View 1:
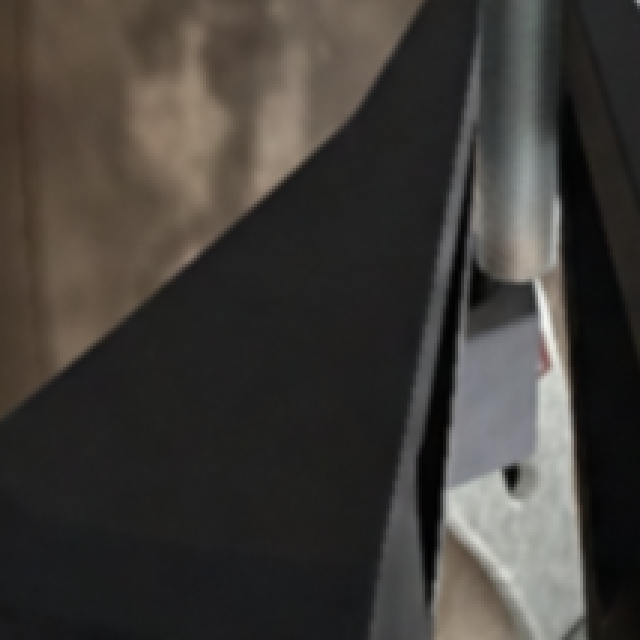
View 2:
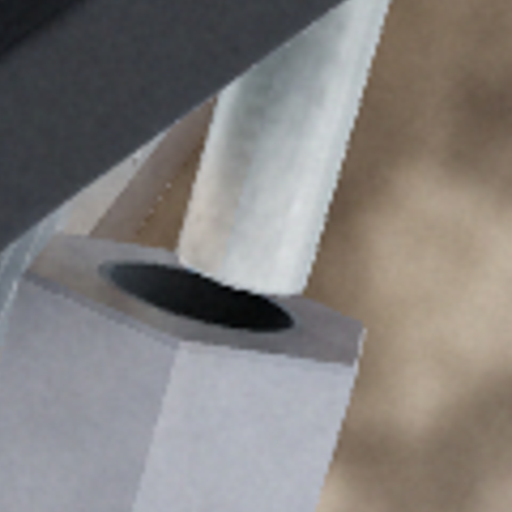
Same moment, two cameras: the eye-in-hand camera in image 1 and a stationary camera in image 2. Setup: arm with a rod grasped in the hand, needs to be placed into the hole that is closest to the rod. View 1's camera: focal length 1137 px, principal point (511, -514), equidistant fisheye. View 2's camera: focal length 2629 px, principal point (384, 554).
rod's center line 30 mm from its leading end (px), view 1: (525, 21)
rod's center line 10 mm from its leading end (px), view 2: (281, 127)
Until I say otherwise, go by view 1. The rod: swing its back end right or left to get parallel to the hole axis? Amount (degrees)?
left, 1 degree
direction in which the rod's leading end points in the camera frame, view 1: [-0.03, 1.00, -0.06]
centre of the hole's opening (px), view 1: (434, 279)
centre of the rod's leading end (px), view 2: (237, 280)
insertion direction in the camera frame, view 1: [-0.02, 1.00, -0.06]
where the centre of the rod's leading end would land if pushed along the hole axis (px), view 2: (221, 335)
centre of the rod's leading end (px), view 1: (515, 265)
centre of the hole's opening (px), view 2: (201, 296)
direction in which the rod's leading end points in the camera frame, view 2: [-0.29, 0.90, 0.32]
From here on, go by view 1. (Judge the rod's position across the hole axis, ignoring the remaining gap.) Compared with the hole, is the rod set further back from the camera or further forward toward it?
Further forward
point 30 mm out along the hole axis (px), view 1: (433, 44)
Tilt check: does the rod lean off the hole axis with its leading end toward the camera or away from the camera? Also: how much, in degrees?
0 degrees
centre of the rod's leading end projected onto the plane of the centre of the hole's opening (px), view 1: (514, 291)
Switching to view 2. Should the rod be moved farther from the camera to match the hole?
Yes
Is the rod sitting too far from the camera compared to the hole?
No
